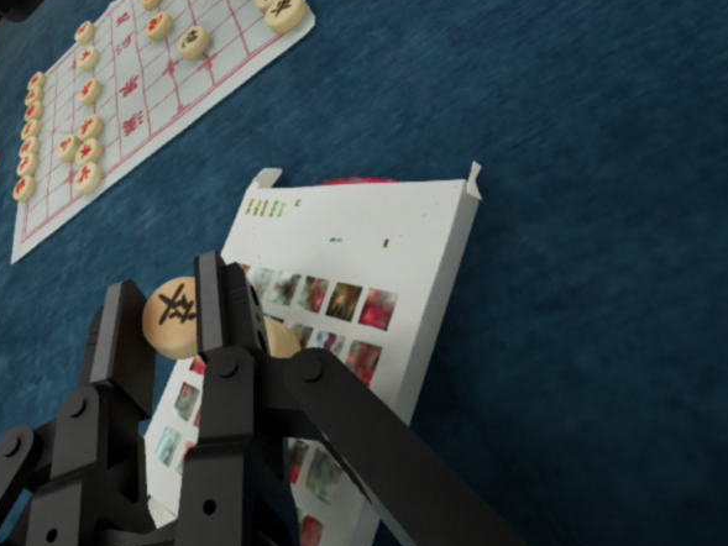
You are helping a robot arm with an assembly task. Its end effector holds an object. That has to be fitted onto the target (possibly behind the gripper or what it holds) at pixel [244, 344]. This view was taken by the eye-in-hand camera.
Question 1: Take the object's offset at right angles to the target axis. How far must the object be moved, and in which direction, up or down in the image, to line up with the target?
1.8 mm up

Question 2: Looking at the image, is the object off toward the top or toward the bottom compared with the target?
It's off toward the bottom of the image.

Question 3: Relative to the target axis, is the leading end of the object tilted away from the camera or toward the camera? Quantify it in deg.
Away, 8 degrees

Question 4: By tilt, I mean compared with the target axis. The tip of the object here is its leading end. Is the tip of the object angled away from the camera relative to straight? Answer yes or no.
yes

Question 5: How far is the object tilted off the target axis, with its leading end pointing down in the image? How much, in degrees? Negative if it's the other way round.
+15

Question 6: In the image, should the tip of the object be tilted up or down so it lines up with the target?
up
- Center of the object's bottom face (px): x=188, y=324
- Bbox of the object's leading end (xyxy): [154, 290, 225, 361]
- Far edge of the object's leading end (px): x=162, y=310
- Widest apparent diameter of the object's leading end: 80 px
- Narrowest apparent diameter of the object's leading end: 62 px
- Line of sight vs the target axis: 38 degrees
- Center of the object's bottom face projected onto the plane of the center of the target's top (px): x=241, y=348
